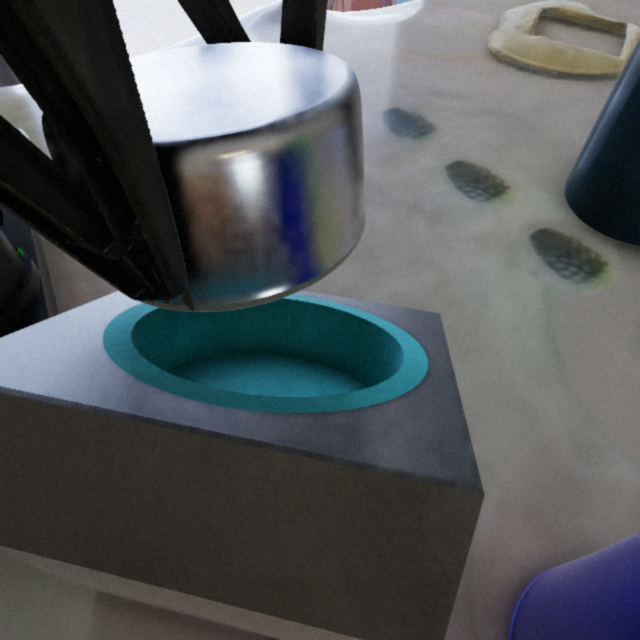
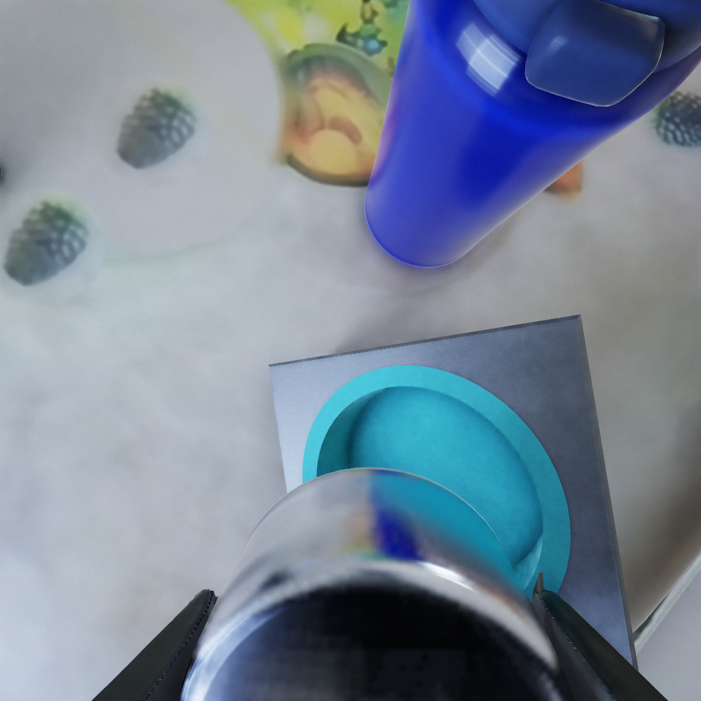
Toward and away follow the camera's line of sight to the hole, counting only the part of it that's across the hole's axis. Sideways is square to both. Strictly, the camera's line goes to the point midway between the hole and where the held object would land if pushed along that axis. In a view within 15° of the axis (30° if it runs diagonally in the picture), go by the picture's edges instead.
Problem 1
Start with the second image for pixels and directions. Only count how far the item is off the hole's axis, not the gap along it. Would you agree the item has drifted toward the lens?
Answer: No
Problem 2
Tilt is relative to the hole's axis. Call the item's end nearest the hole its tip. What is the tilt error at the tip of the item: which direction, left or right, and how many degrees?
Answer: Left, 23°
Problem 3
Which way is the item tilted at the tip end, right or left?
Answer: Left
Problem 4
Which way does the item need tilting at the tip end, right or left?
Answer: Right
